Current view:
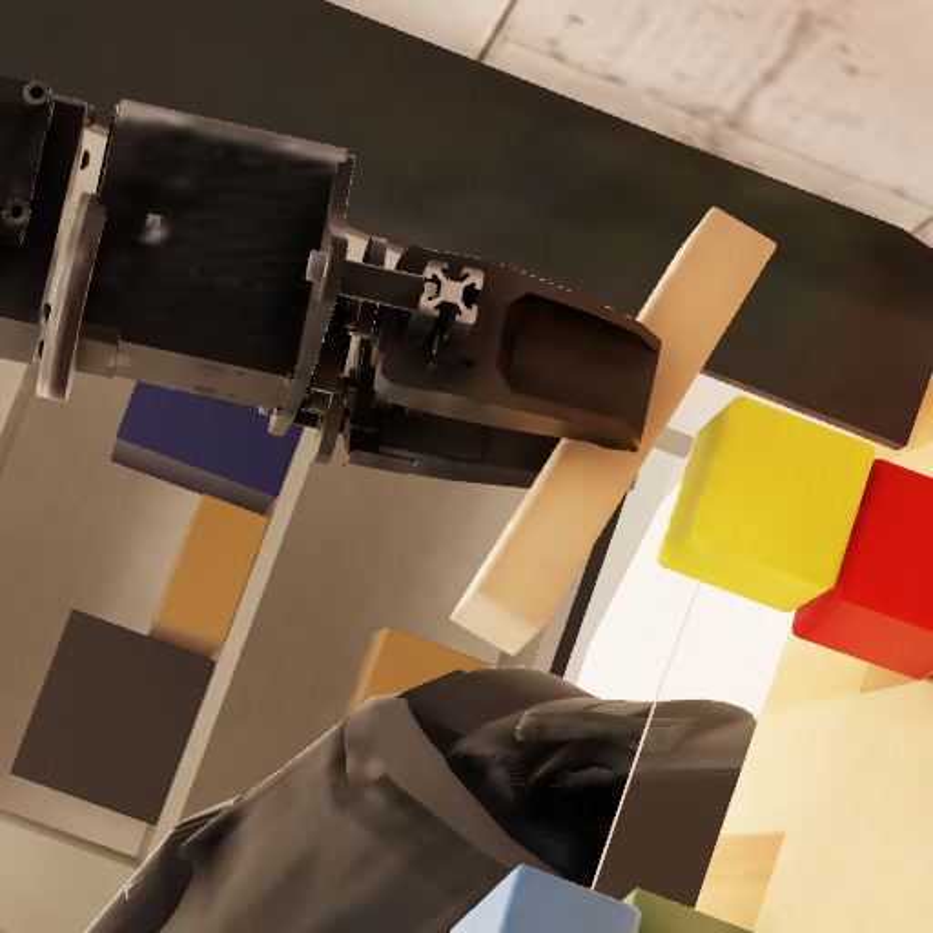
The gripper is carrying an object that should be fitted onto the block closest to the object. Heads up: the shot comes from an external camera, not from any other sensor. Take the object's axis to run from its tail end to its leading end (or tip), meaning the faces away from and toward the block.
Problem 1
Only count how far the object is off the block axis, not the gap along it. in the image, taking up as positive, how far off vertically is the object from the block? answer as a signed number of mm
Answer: +2 mm
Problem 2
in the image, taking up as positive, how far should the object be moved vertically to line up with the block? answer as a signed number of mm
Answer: -2 mm
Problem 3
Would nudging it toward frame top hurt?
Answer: Yes
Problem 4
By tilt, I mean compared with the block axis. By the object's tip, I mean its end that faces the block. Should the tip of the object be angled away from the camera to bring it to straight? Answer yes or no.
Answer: yes
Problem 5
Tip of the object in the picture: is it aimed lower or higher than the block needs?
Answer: lower
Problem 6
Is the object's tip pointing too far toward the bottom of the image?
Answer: Yes
